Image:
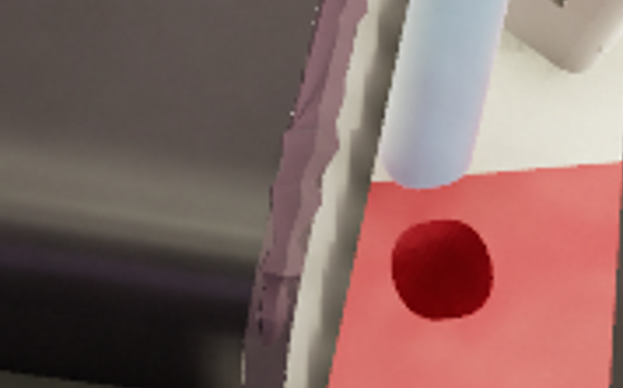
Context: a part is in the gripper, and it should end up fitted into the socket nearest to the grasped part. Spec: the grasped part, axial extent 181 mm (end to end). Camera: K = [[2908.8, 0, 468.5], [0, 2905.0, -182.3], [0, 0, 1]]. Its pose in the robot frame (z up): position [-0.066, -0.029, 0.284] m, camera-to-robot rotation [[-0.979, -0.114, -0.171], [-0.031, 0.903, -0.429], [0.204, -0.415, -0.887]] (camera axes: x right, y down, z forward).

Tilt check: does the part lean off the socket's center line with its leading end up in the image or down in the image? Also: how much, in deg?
Up, 0.5°
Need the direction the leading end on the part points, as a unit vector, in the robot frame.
[-0.13, -0.01, -0.99]
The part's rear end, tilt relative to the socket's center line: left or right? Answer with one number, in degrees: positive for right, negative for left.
-7.5
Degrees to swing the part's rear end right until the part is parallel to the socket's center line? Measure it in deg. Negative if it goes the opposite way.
7.5
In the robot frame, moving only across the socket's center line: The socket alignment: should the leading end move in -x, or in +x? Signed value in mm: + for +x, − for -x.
-3.6
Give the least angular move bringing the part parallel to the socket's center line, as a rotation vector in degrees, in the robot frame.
[1, -7, 0]
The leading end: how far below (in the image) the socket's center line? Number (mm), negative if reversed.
-7.0
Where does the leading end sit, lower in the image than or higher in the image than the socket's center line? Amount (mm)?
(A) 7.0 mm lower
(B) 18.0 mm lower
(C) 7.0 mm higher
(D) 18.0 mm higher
C
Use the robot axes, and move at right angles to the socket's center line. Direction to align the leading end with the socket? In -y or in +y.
+y
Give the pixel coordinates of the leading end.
(424, 149)
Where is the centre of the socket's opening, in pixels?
(442, 269)
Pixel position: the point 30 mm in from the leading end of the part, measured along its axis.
(450, 16)
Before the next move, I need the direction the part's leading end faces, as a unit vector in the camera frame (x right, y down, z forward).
[-0.07, 0.42, 0.91]
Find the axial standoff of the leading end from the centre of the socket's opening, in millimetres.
9.7 mm
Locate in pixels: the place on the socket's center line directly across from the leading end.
(466, 235)
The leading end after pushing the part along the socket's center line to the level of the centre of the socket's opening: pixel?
(402, 185)
